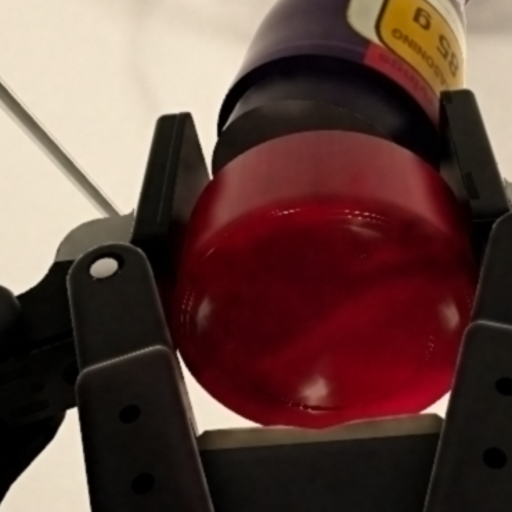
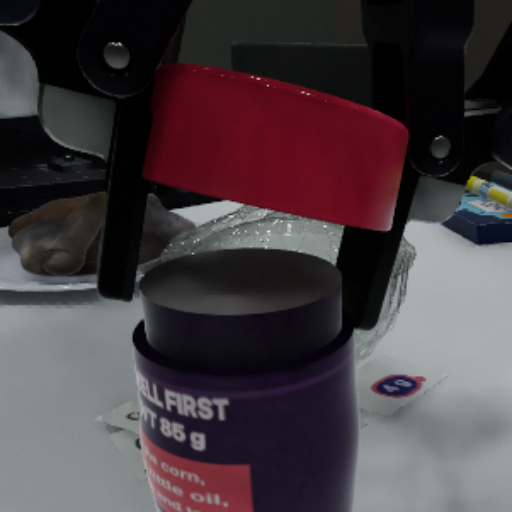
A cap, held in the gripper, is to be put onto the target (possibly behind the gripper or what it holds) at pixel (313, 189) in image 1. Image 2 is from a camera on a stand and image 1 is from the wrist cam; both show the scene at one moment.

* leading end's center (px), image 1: [327, 253]
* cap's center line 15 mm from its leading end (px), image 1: [328, 308]
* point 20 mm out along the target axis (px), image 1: [286, 262]
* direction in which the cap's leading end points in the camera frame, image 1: [-0.01, -0.50, 0.86]
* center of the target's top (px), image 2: [243, 276]
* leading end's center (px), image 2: [270, 203]
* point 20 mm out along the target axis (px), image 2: [236, 182]
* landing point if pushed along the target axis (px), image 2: [273, 275]
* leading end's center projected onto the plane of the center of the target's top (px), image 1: [345, 196]
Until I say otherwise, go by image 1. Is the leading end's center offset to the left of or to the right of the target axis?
right
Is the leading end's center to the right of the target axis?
yes
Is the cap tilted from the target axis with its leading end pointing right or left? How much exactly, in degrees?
11° left
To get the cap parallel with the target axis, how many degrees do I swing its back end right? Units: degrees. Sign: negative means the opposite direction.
-11
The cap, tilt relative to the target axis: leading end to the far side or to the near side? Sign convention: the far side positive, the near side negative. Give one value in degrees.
13
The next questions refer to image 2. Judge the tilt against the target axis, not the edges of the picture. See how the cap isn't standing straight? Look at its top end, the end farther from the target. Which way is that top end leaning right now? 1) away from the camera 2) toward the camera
1
